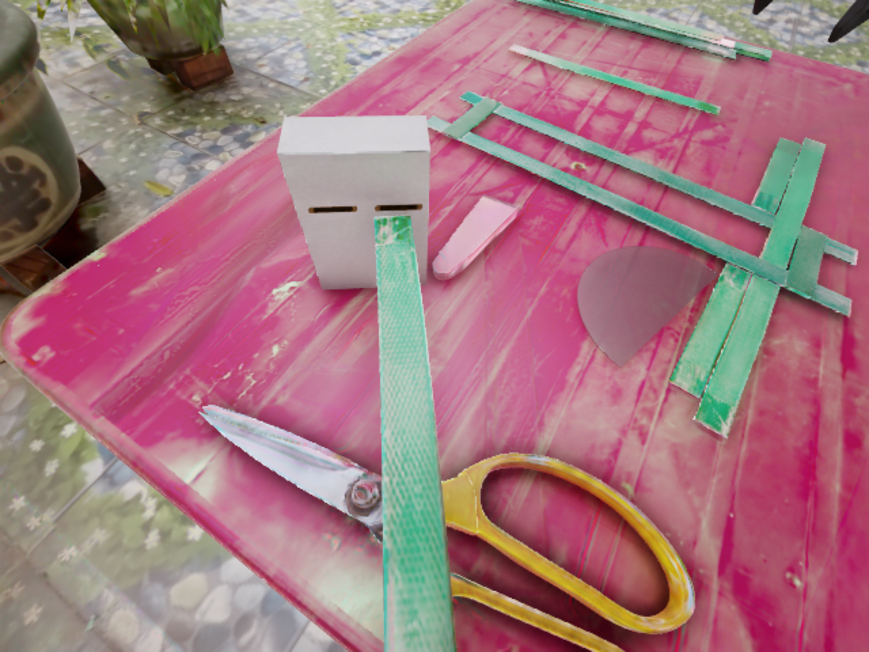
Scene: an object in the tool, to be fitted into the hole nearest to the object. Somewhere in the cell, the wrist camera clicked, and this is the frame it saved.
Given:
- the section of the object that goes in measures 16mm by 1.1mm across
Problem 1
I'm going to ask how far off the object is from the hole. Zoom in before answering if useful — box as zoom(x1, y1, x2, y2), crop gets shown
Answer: zoom(300, 140, 470, 310)
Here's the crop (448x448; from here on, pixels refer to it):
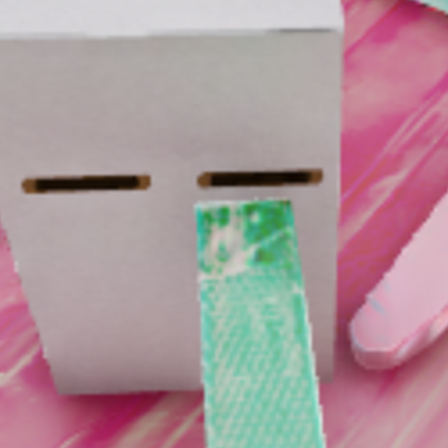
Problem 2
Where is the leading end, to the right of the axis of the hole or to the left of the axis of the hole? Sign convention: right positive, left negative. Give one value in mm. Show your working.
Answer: Leading end at (243, 203), hole at (260, 178)
Gap along the axis ≈ 12.5 mm
Pushed straight in, it lands at (241, 151)
Its miss has a component of 17.7 px left
Scale that way ≈ 5.92 px/mm
Offset = 17.7 / 5.92 = 3.0 mm
Answer: -3.0
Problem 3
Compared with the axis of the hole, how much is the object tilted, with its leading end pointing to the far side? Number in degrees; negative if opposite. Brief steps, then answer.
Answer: If it were straight, the object would be seen about 42° from end-on
It's seen about 38° from end-on
Its rear end leans 42 - 38 = 4° to the near side, so its leading end points to the far side
Answer: 4
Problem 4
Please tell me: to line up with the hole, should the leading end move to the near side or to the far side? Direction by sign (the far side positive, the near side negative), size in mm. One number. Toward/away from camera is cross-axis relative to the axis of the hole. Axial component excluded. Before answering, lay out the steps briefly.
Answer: Leading end at (243, 203), hole at (260, 178)
Gap along the axis ≈ 12.5 mm
Pushed straight in, it lands at (241, 151)
Its miss has a component of 28.0 px to the near side
Scale that way ≈ 4.73 px/mm
Offset = 28.0 / 4.73 = 5.9 mm
Answer: 5.9
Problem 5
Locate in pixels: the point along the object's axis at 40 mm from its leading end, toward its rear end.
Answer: (253, 389)
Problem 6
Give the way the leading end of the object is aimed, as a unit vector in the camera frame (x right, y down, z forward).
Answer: [-0.09, -0.81, 0.59]
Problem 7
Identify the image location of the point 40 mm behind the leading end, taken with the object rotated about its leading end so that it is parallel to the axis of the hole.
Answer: (251, 401)
